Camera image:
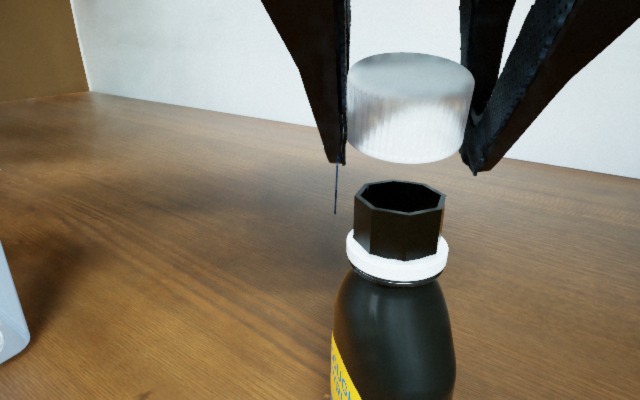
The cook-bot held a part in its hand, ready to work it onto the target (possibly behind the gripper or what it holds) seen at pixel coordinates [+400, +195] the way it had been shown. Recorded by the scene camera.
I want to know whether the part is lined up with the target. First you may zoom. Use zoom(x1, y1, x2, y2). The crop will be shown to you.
zoom(270, 10, 530, 270)
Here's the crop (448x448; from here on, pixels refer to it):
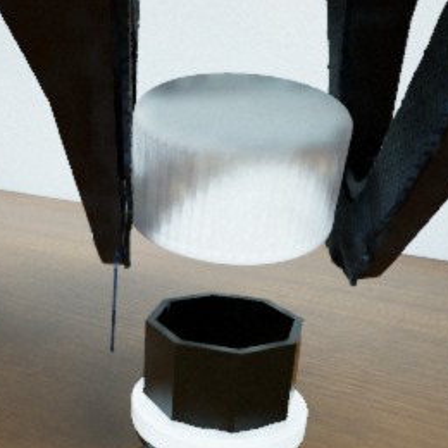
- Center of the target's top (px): (225, 319)
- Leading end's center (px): (227, 211)
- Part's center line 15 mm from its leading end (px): (240, 114)
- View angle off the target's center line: 68°
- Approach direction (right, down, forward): [0.00, 0.92, 0.40]
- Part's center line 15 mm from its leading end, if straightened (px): (235, 108)

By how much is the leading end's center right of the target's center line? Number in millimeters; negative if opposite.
-1.1

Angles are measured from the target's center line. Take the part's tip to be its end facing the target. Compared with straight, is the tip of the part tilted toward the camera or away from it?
The tip is tilted 14° away from the camera.

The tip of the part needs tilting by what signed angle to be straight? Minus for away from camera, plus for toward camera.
+14°

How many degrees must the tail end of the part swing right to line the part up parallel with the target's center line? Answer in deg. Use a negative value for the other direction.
-3

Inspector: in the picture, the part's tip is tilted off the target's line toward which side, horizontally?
Left

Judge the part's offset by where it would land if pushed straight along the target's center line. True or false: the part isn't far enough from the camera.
False

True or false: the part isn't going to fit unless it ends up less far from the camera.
True
